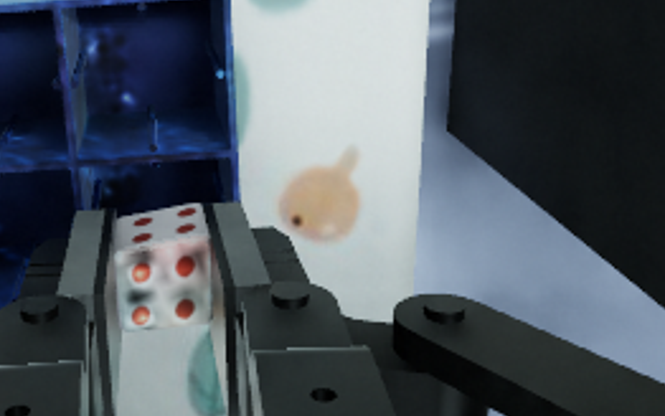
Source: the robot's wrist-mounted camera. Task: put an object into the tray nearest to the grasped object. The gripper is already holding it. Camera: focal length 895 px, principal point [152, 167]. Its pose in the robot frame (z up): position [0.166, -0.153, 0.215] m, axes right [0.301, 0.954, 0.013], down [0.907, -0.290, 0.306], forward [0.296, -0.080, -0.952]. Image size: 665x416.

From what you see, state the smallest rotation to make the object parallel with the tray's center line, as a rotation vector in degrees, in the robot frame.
[0, -1, 0]
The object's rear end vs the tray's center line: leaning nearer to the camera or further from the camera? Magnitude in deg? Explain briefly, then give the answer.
Leading end at [161, 246]
10 mm back along its center line: [163, 270]
If it were straight, that would be at [163, 269]
The difference has a component of 0.6 px further from the camera
At about 5.4 px/mm, that's 0.6 / 5.4 = 0.1 mm
Its rear end leans asin(0.1 / 10) = 1° that way, so its leading end points nearer to the camera
So: further, 1°
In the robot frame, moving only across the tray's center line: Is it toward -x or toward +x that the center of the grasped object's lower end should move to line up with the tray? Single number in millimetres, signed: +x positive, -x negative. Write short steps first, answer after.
Move to the right ≈ -0.2 mm, along [0.25, 0.97, 0.00]
Move further from the camera ≈ 2.2 mm, along [0.97, -0.25, 0.00]
x: -0.2 × 0.25 + 2.2 × 0.97 = 2.1 mm
So: 2.1
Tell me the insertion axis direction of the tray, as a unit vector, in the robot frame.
[0.00, 0.00, -1.00]
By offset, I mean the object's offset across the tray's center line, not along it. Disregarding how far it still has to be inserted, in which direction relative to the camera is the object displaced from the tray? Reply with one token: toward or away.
toward
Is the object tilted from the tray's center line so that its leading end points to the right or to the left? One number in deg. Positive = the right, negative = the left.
0
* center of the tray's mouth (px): [159, 233]
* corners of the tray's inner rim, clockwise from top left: [78, 167], [231, 157], [237, 295], [92, 305]
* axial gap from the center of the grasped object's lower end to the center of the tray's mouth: 11.9 mm
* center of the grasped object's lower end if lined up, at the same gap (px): [161, 258]
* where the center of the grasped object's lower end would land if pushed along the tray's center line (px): [160, 222]
